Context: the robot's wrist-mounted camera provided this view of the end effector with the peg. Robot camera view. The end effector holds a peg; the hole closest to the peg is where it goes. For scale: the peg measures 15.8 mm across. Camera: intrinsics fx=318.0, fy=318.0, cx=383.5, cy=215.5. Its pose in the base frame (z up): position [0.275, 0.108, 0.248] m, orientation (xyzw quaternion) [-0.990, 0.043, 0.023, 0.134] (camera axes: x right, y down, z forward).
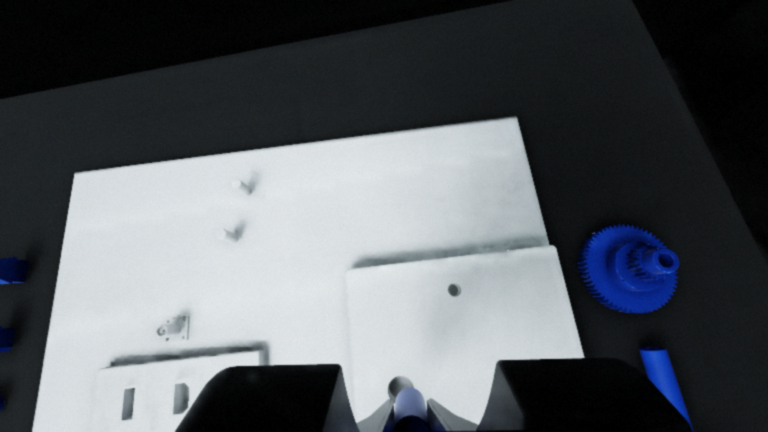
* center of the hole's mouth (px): (401, 390)
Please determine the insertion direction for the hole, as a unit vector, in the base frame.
[0.00, 0.00, -1.00]
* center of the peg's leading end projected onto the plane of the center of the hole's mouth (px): (408, 386)
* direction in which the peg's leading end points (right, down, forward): [0.06, 0.29, 0.96]
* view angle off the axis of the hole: 13°
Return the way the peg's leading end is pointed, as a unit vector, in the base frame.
[0.00, -0.02, -1.00]
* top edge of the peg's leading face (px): (409, 387)
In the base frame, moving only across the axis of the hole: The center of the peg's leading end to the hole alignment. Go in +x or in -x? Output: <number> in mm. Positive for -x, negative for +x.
+5.3
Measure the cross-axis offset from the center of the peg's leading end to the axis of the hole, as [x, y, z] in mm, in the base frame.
[-5.3, -2.2, 0.0]
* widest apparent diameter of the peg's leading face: 34 px
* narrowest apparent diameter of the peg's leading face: 29 px
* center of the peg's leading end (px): (410, 403)
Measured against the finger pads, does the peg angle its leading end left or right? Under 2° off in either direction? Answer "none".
none
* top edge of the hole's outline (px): (400, 375)
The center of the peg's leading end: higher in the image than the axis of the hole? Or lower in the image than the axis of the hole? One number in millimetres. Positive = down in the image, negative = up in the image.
-2.6
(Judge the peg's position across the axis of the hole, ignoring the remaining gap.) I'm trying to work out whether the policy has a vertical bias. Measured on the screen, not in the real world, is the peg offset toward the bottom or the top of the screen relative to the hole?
Top
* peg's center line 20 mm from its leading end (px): (410, 415)
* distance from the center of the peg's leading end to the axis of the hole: 5.7 mm
